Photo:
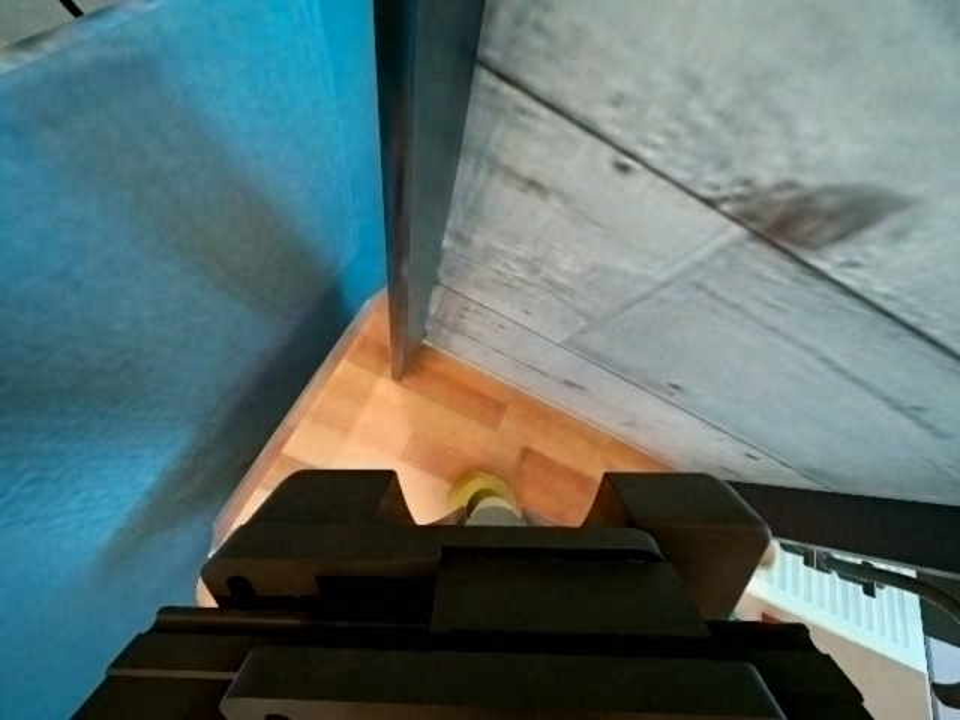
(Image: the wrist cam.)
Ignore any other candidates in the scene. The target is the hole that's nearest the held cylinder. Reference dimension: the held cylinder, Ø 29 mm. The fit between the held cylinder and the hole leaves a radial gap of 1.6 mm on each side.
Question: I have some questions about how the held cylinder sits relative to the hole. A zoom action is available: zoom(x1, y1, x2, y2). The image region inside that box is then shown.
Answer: zoom(430, 430, 580, 580)
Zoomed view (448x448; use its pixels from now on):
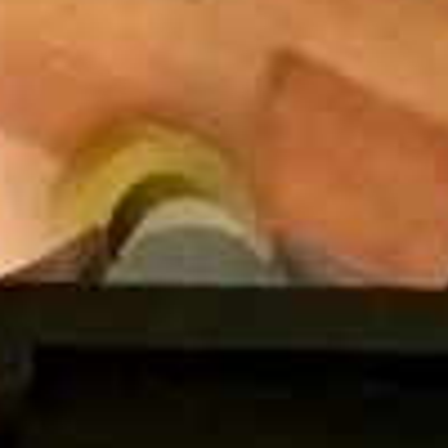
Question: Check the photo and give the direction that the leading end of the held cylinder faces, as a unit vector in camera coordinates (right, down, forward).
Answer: [0.04, 0.39, 0.92]
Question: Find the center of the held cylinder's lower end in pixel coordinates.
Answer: (188, 269)
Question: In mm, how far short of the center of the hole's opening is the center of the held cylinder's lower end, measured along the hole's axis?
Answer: Unclear at this size: roughly 19 to 45 mm. A closer look would help.
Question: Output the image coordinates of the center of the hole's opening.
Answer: (166, 239)
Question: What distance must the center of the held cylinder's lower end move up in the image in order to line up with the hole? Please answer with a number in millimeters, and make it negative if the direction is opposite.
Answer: 0.1
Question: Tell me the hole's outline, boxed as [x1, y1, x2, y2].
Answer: [106, 172, 225, 309]
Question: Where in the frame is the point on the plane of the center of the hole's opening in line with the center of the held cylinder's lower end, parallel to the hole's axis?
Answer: (154, 240)
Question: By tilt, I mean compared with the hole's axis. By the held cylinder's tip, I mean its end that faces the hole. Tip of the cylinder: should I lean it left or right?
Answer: Left.
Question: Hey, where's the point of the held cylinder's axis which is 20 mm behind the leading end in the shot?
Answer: (189, 281)
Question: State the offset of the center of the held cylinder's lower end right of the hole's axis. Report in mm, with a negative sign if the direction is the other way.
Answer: -3.2
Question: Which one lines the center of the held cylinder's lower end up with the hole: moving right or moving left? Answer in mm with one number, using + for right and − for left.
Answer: 3.2
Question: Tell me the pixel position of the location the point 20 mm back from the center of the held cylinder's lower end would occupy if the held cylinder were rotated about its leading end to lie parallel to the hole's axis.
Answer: (216, 294)
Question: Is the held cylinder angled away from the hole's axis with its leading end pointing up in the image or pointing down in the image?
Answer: down
